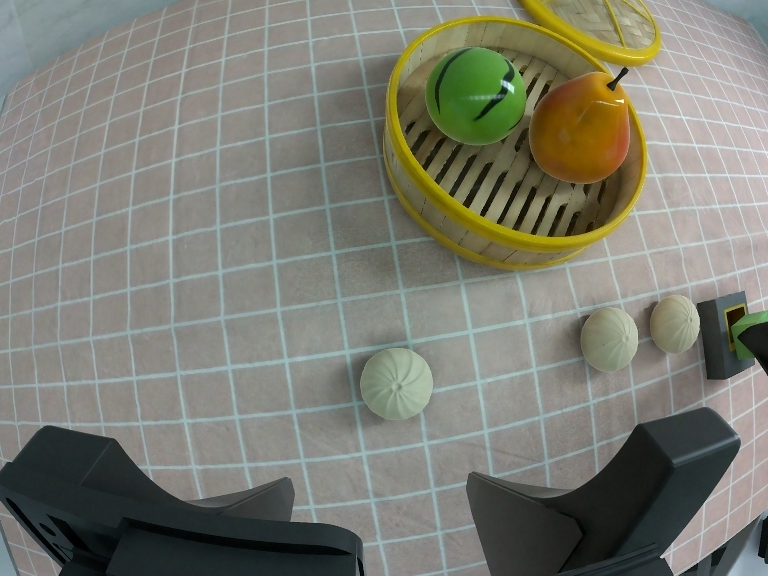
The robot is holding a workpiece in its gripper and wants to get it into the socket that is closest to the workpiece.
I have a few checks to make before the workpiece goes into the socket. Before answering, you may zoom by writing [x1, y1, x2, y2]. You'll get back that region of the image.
[658, 270, 768, 380]
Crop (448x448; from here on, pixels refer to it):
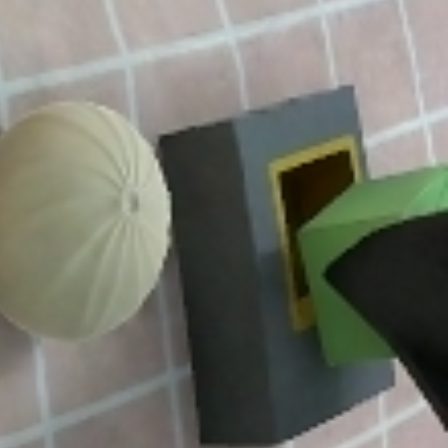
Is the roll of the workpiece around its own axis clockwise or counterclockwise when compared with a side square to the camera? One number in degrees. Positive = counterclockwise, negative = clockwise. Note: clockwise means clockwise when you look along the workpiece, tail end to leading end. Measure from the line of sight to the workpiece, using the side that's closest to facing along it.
19
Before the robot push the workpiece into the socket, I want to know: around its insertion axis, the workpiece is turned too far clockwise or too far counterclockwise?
Too far counterclockwise
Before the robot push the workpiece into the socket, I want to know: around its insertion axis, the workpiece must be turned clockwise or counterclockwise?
Clockwise
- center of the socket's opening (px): [326, 231]
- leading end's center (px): [341, 272]
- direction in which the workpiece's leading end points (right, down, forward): [-0.07, 0.18, 0.98]
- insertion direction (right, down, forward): [-0.02, 0.17, 0.98]
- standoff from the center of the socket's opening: 2.3 mm
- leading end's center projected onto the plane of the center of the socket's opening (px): [335, 273]
